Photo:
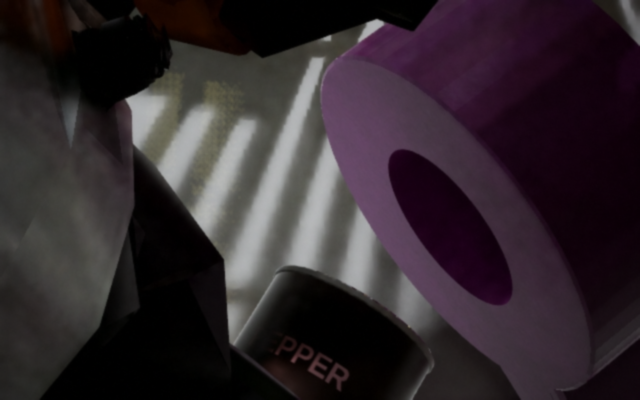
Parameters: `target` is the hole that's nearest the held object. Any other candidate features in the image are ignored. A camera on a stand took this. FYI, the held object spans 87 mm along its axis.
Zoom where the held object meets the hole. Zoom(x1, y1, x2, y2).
zoom(230, 10, 620, 400)
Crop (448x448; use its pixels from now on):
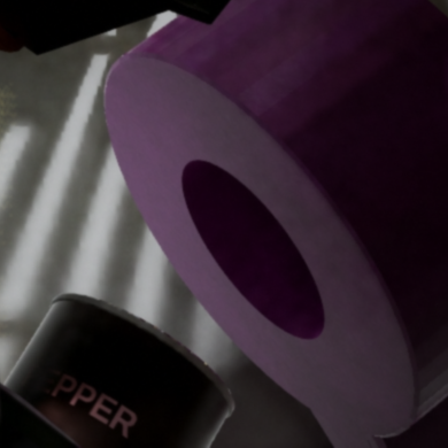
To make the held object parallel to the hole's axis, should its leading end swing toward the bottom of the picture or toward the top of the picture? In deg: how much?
Down, 20°
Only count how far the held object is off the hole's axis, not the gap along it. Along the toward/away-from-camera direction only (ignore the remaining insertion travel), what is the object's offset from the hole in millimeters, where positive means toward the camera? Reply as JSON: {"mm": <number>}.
{"mm": -10.9}
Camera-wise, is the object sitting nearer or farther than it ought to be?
farther
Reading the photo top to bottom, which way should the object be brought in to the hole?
Toward the top
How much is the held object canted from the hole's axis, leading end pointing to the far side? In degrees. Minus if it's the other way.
1
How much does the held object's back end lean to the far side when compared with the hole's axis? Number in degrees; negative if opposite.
-1
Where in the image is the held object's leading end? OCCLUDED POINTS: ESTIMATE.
(143, 353)
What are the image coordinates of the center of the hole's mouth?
(251, 250)
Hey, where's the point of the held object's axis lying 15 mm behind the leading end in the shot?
(107, 414)
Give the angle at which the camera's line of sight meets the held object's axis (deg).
74°
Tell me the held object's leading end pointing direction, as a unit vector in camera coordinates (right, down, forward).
[0.50, -0.80, 0.32]
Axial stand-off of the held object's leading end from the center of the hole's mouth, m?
0.0284 m
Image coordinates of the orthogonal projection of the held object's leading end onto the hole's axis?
(146, 331)
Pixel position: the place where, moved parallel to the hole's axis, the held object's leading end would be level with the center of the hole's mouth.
(246, 274)
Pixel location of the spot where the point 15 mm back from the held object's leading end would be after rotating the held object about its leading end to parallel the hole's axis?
(87, 397)
